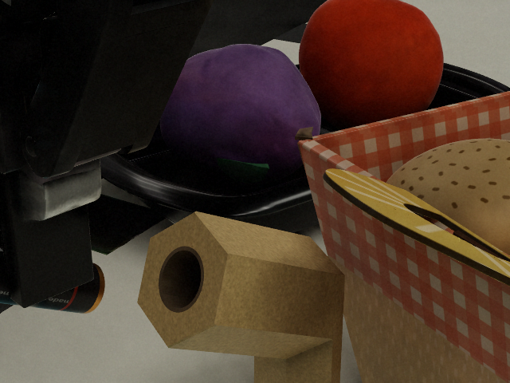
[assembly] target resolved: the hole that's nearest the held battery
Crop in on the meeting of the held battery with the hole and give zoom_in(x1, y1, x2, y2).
zoom_in(60, 183, 260, 383)
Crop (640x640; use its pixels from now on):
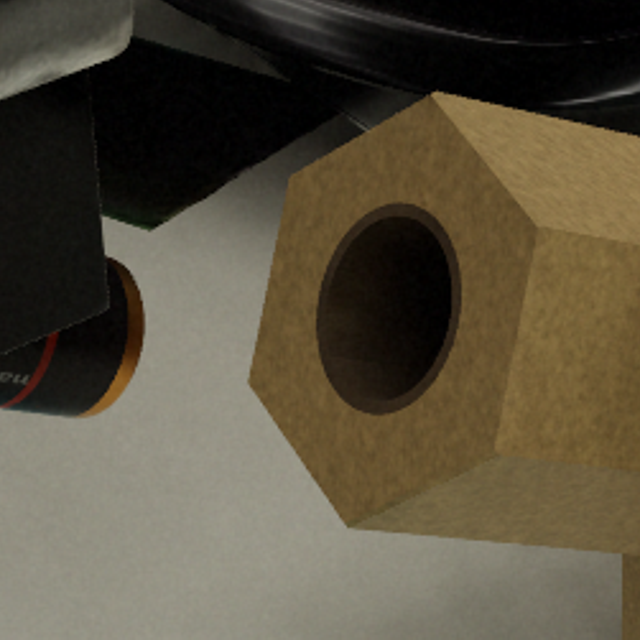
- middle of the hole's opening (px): (387, 308)
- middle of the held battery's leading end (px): (98, 338)
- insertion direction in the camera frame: [0.68, 0.18, 0.71]
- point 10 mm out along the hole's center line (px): (306, 295)
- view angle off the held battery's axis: 53°
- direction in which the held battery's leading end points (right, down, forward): [0.68, 0.19, 0.71]
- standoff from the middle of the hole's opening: 30.1 mm
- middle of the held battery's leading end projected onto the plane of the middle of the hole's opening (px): (356, 373)

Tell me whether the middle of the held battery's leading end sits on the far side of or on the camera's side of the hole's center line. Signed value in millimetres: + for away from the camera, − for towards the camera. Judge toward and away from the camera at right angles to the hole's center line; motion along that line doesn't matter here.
2.8

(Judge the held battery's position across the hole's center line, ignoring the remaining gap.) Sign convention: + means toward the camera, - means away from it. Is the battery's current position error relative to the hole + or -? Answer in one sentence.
The error is -.
